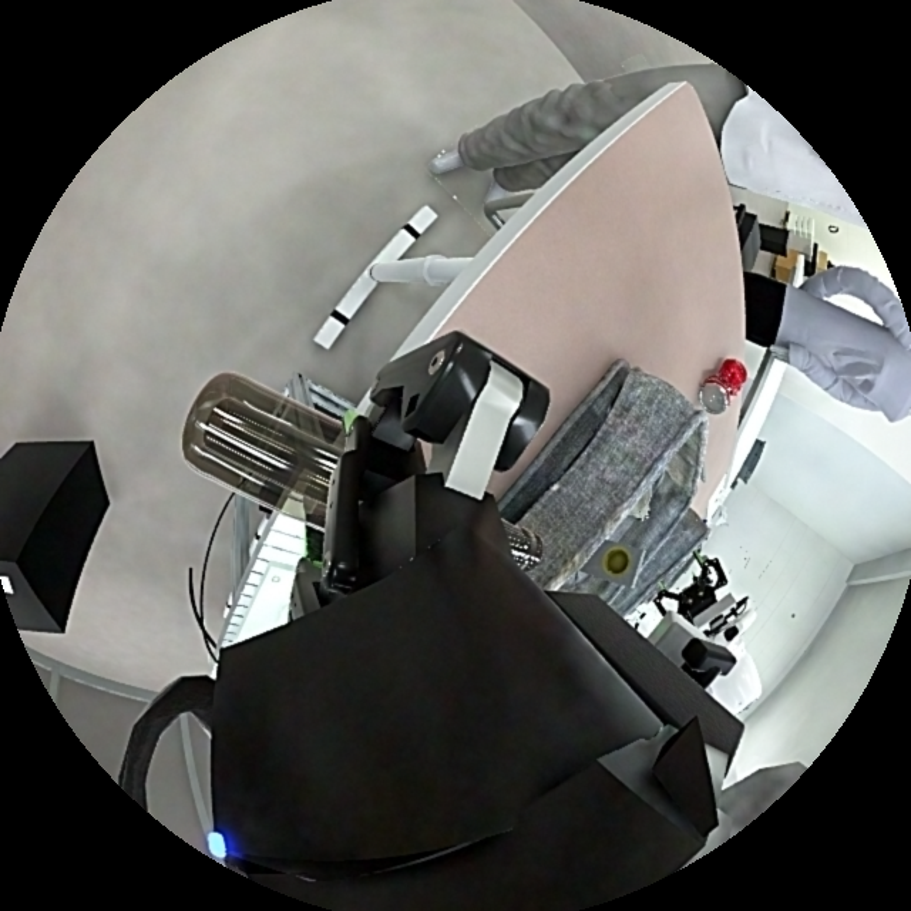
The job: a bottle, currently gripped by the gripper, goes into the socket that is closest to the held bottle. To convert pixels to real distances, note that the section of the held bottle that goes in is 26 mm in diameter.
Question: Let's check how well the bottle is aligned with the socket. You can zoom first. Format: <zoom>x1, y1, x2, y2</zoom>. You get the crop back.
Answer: <zoom>490, 480, 690, 680</zoom>
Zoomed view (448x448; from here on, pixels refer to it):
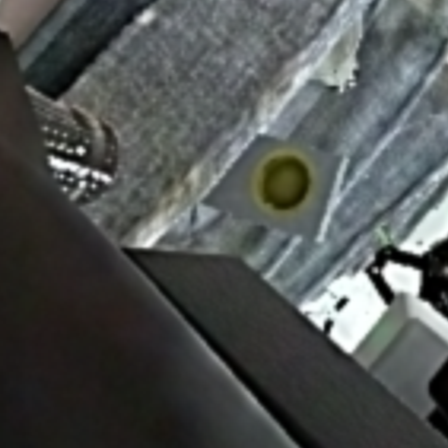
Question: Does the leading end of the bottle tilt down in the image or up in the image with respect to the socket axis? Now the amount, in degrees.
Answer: Can't tell exactly from this view: somewhere between 16° up and 31° down. I'd look again from closer, or from another side.
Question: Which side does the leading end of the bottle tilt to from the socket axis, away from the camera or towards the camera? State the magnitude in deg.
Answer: Unclear from this view: probably between 53° towards and 2° towards. I'd look again from closer, or from another side.
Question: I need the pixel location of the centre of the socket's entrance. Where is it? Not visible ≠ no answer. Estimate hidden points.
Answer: (283, 182)
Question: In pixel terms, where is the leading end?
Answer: (92, 164)
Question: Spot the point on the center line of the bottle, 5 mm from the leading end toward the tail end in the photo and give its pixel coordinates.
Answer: (78, 160)
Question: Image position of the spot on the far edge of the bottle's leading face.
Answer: (65, 159)
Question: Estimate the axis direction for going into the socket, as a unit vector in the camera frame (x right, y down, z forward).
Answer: [0.67, 0.33, 0.66]
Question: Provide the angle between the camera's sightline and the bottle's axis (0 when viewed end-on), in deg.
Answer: 52
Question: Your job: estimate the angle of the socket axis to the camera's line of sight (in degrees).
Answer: 15
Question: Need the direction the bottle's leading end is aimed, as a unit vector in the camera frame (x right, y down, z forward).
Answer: [0.85, 0.40, 0.33]
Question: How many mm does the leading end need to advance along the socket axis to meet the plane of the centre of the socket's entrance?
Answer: Can't tell exactly from this far: about 174 to 214 mm. A closer look would settle it.
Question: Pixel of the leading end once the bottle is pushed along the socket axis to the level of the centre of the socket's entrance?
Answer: (280, 196)
